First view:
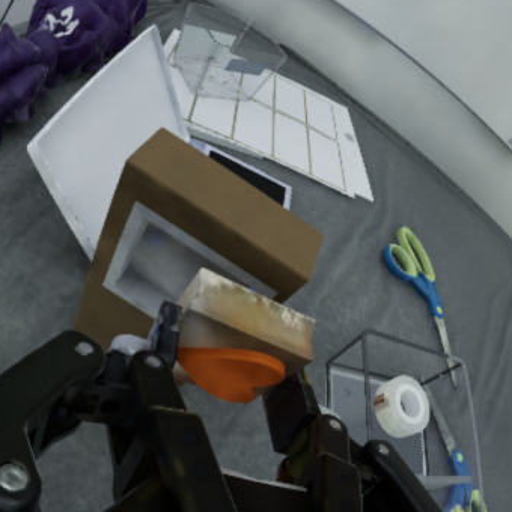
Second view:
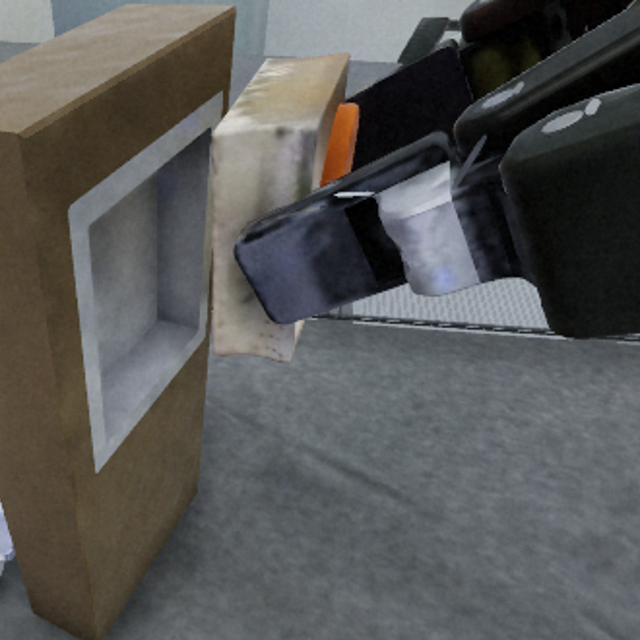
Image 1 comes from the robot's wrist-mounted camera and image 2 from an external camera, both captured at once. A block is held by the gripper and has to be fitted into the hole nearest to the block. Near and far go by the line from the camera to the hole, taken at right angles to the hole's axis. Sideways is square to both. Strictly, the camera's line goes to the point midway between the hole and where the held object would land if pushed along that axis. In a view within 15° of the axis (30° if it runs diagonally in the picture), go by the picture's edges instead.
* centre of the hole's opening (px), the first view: (178, 289)
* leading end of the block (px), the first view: (230, 326)
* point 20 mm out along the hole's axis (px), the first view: (157, 324)
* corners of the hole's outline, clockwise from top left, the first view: (143, 217), (259, 292), (205, 343), (113, 286)
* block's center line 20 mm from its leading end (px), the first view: (221, 368)
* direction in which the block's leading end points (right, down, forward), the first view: [0.13, -0.72, 0.68]
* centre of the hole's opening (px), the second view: (156, 291)
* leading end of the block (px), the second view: (238, 210)
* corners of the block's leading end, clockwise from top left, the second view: (265, 57), (255, 260), (211, 356), (210, 132)
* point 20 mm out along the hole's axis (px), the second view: (238, 311)
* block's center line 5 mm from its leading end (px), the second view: (259, 210)
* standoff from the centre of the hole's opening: 8.4 mm
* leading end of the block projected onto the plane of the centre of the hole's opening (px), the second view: (205, 205)
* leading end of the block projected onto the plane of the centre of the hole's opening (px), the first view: (237, 310)

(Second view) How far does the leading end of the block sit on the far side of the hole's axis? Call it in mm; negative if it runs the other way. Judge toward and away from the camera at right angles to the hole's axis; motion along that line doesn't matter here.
17.2

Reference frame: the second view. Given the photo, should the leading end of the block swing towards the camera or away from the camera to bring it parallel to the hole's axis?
away

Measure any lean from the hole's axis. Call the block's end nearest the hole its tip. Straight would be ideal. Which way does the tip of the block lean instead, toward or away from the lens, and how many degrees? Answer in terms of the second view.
Toward the lens, 5.9°

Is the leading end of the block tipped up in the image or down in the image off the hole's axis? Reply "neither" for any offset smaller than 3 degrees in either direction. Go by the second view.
down

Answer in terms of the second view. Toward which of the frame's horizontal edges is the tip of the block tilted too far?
Toward the bottom edge
